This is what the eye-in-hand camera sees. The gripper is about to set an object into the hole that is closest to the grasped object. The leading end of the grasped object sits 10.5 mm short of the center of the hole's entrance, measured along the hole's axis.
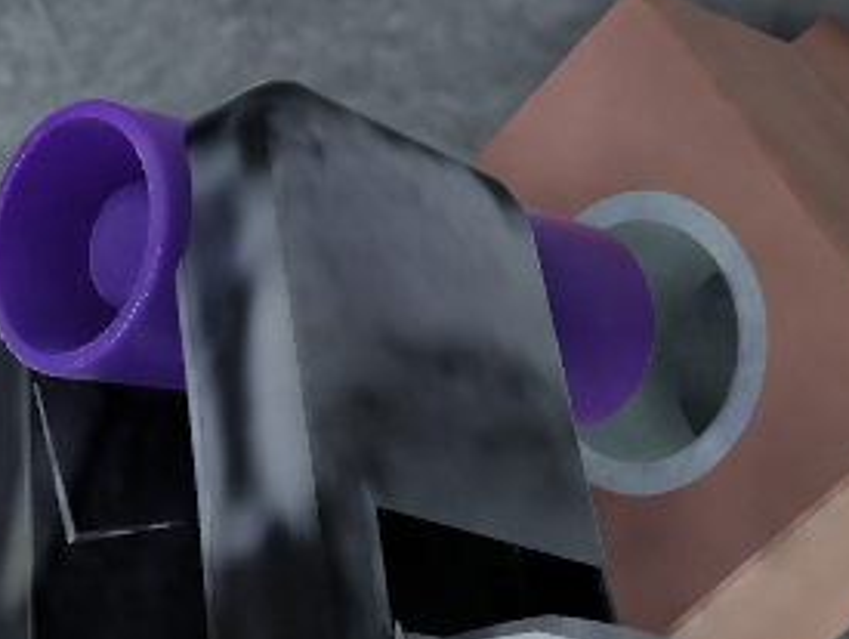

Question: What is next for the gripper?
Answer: Swing the object's rear end 5° to the far side, pivoting on its leading end. Move the object 1.9 mm to the far side. Then slide it straight in.
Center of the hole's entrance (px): (634, 339)
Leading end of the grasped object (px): (565, 325)
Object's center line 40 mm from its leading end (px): (136, 246)
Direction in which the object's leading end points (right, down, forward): [0.67, 0.24, 0.70]
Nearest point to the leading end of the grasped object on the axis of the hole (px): (544, 322)
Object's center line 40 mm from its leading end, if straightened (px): (92, 238)
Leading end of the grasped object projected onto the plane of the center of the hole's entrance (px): (656, 341)
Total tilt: 5°
